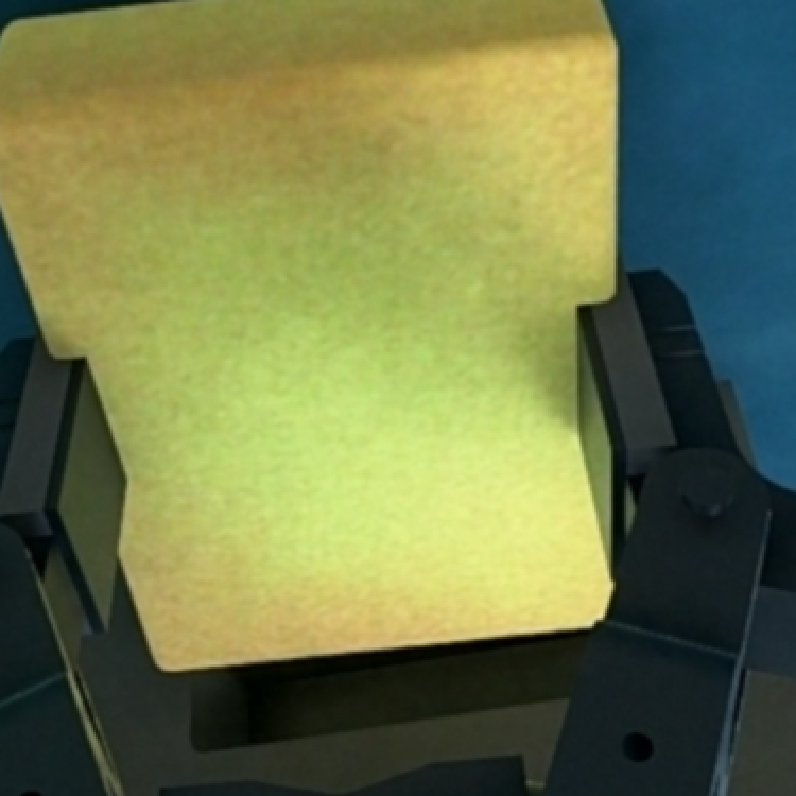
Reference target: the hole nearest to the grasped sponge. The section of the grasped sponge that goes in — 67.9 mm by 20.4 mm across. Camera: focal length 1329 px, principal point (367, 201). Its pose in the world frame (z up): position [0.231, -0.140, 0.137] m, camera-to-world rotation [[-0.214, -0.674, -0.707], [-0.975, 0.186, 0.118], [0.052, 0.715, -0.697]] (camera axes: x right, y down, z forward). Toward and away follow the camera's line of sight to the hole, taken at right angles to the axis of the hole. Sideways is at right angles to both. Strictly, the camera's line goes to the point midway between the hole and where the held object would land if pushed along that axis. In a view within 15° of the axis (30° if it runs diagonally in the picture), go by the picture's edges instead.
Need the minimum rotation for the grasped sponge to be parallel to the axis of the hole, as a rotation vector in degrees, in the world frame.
[0, -8, 6]

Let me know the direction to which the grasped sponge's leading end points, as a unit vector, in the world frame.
[-0.99, 0.10, 0.14]

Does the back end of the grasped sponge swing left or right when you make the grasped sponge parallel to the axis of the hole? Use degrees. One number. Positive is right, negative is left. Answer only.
-9

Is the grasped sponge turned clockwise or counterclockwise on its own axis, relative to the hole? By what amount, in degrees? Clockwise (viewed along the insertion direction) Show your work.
Across its leading end, its midline runs from (163, 618) to (602, 571)
Matched to the hole, that would run from (163, 617) to (602, 573)
So it's rolled about 0°
Answer: 0°

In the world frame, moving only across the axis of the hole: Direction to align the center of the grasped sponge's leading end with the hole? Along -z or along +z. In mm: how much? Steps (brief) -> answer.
Move right ≈ 0.1 mm, along [0.01, -0.94, -0.34]
Move farther from the camera ≈ -0.2 mm, along [0.00, 0.34, -0.94]
z: 0.1 × -0.34 + -0.2 × -0.94 = 0.2 mm
Answer: +z, 0.2 mm

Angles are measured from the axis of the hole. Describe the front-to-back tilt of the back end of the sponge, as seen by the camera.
Leaning away from the camera

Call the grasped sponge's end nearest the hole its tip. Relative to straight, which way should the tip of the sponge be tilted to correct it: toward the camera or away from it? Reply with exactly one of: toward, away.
away

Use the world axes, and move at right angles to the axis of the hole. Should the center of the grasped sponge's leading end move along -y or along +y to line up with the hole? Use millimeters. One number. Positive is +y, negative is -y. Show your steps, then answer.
Move right ≈ 0.1 mm, along [0.01, -0.94, -0.34]
Move farther from the camera ≈ -0.2 mm, along [0.00, 0.34, -0.94]
y: 0.1 × -0.94 + -0.2 × 0.34 = -0.2 mm
Answer: -0.2

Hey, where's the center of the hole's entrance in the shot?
(406, 645)

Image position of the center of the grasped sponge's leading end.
(381, 595)

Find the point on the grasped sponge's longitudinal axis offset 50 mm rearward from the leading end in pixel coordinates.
(335, 362)

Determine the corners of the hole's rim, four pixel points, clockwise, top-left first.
(194, 609), (615, 540), (645, 686), (188, 755)

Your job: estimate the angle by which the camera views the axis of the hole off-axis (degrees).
27°

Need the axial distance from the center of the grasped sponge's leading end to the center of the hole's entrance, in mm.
17.4 mm

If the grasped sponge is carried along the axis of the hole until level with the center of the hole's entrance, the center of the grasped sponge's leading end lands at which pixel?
(405, 645)

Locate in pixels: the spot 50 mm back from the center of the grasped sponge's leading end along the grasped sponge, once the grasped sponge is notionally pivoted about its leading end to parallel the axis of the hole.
(293, 410)
